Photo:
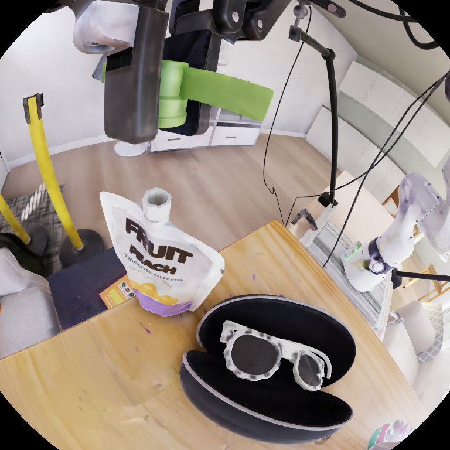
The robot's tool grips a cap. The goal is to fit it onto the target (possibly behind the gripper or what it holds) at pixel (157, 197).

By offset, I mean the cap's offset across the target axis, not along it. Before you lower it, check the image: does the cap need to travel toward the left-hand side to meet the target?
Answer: No
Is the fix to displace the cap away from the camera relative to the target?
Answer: No
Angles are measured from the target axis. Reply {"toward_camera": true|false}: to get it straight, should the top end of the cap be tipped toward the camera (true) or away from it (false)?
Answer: {"toward_camera": true}
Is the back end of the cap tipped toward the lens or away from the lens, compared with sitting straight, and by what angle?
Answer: Away from the lens, 4°
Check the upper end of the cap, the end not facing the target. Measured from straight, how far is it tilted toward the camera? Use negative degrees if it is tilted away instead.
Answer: -4°
